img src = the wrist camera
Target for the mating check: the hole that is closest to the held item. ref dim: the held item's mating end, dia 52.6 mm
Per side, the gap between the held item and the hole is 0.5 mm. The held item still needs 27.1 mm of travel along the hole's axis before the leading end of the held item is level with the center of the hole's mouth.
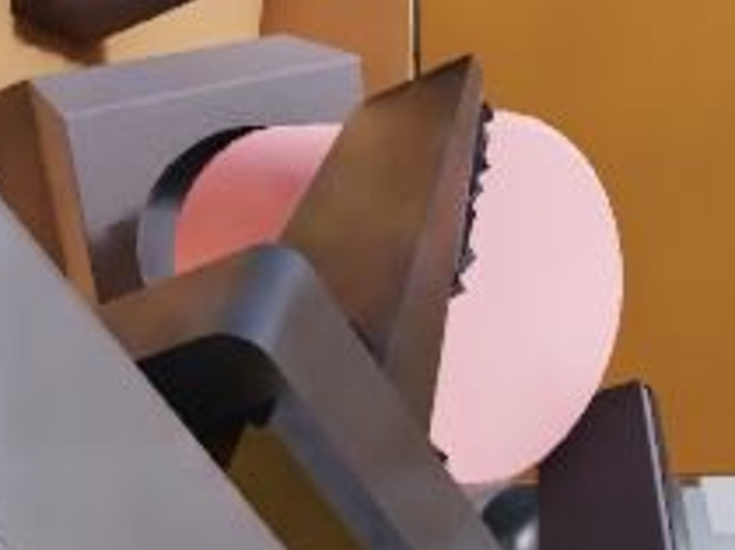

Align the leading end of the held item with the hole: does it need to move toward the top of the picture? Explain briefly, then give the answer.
Leading end at (288, 241), hole at (246, 230)
Gap along the axis ≈ 27.1 mm
Pushed straight in, it lands at (245, 207)
Its miss has a component of 22.9 px toward the top of the picture
Scale that way ≈ 3.77 px/mm
Offset = 22.9 / 3.77 = 6.1 mm
Answer: No

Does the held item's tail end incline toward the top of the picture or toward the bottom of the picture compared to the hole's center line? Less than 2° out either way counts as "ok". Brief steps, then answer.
Leading end at (288, 241)
50 mm back along its center line: (417, 276)
If it were straight, that would be at (401, 332)
The difference has a component of 48.7 px toward the top of the picture
At about 5.28 px/mm, that's 48.7 / 5.28 = 9.2 mm
Its tail end leans asin(9.2 / 50) = 11° that way, so its leading end points toward the bottom of the picture
Answer: Up

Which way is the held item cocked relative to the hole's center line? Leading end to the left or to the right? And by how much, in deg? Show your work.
Leading end at (288, 241)
50 mm back along its center line: (417, 276)
If it were straight, that would be at (401, 332)
The difference has a component of 19.3 px to the right
At about 5.08 px/mm, that's 19.3 / 5.08 = 3.8 mm
Its tail end leans asin(3.8 / 50) = 4° that way, so its leading end points to the left
Answer: Left, 4°

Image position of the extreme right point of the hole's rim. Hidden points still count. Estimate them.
(342, 210)

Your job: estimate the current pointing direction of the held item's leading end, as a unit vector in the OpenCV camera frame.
[-0.59, 0.01, 0.81]

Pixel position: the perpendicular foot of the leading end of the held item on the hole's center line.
(289, 267)
